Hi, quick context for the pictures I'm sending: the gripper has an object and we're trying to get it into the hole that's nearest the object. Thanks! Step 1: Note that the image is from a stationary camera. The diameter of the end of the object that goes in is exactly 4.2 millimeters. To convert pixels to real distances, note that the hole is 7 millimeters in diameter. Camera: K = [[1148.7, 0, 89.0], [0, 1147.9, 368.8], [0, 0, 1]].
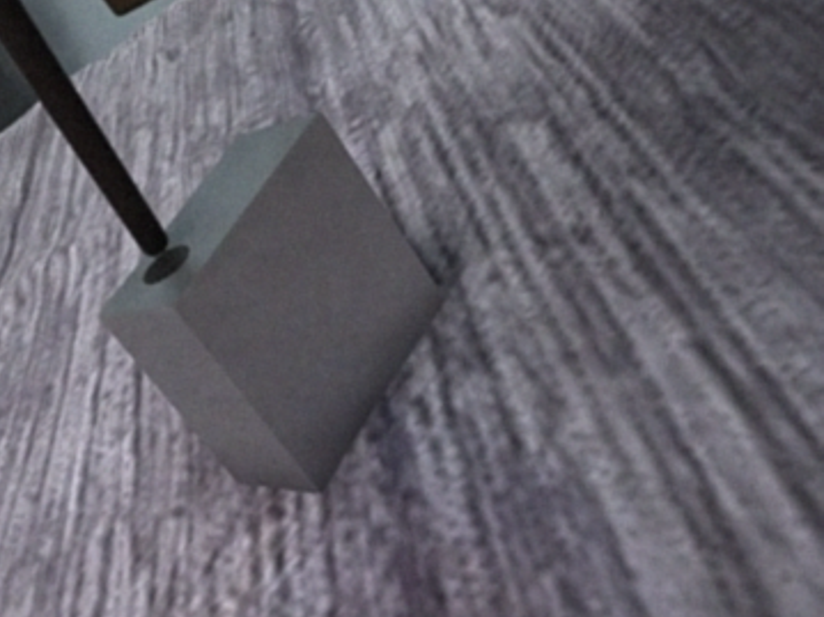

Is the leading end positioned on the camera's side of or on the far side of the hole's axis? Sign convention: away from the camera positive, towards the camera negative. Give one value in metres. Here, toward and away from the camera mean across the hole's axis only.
0.0033

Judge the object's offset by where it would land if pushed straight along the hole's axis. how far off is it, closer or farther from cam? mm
farther, 3.3 mm
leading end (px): (159,250)
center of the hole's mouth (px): (166,264)
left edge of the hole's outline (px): (143,282)
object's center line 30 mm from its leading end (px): (25,45)
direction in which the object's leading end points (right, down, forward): [0.54, 0.75, 0.39]

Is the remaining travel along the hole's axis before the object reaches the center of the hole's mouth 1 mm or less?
yes
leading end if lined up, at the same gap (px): (162,260)
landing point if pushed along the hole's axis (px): (162,254)
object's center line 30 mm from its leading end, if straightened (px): (9,59)
